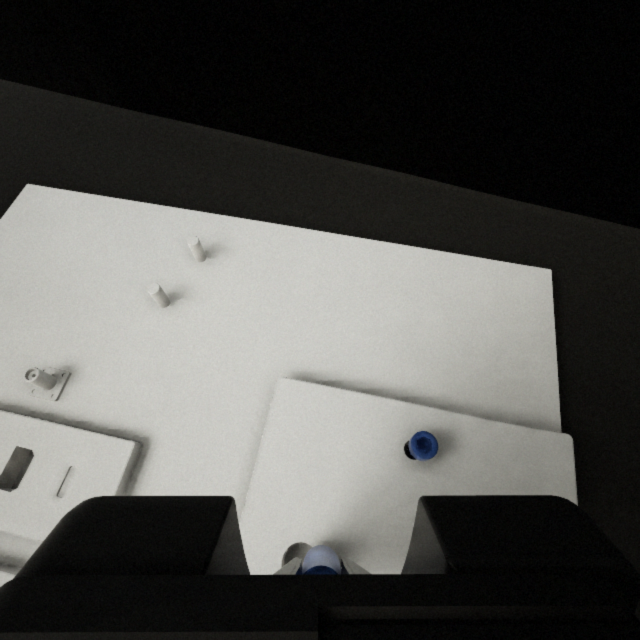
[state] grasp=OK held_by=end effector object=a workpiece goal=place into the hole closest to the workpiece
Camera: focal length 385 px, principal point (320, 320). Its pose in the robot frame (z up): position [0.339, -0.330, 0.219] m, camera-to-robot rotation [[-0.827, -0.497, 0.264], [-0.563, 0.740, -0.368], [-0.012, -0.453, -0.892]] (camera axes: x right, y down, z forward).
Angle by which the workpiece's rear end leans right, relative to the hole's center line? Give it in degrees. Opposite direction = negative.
0
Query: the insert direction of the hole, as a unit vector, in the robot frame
[0.00, 0.00, -1.00]
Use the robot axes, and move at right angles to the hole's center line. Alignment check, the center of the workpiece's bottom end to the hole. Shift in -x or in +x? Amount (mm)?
+x, 8 mm
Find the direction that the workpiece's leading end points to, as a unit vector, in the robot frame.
[0.04, -0.04, -1.00]
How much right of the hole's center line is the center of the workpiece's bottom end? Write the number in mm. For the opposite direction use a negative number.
9
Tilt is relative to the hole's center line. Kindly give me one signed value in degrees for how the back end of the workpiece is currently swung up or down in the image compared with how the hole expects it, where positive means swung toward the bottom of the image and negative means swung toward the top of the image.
+3°
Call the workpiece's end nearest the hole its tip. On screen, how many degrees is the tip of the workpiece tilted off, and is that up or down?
3°, up
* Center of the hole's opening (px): (300, 564)
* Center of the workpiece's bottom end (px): (321, 565)
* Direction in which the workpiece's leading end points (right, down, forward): [0.01, 0.40, 0.92]
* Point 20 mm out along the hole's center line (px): (297, 570)
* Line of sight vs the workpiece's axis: 9°
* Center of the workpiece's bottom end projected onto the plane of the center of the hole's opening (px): (321, 564)
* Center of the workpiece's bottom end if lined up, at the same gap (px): (300, 565)
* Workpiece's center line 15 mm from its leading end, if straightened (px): (321, 570)
